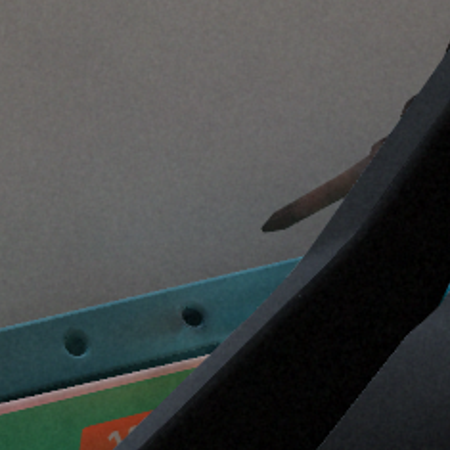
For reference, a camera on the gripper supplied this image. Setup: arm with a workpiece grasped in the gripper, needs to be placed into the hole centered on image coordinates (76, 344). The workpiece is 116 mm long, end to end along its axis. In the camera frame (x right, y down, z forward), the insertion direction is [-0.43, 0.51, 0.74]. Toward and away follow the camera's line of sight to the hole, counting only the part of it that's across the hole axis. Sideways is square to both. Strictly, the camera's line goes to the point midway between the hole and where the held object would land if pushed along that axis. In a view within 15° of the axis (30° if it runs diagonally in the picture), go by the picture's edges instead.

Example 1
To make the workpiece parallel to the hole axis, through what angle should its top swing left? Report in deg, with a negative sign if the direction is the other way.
13

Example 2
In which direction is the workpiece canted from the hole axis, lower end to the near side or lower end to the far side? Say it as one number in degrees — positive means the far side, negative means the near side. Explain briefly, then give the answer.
Lower end at (263, 229)
10 mm back along its center line: (320, 198)
If it were straight, that would be at (306, 178)
The difference has a component of 5.3 px to the near side
At about 7.98 px/mm, that's 5.3 / 7.98 = 0.7 mm
Its top leans asin(0.7 / 10) = 4° that way, so its lower end points to the far side
Final answer: 4

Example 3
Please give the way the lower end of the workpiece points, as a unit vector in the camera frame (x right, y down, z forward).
[-0.56, 0.32, 0.76]

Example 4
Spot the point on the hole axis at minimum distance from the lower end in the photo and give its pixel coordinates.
(185, 202)

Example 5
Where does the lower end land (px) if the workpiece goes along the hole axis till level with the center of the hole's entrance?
(148, 367)
